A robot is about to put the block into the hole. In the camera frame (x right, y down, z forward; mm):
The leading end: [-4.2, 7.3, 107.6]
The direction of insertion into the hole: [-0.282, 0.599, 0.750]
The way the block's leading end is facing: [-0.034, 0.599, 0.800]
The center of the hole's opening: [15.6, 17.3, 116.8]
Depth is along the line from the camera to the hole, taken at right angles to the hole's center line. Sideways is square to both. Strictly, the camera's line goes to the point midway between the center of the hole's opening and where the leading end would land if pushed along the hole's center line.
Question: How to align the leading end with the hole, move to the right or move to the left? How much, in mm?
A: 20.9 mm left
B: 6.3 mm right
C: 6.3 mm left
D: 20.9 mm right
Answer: D

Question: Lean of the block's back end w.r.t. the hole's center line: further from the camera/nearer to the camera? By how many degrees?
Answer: 9° nearer

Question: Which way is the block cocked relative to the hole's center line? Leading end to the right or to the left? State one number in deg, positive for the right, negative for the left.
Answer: 12
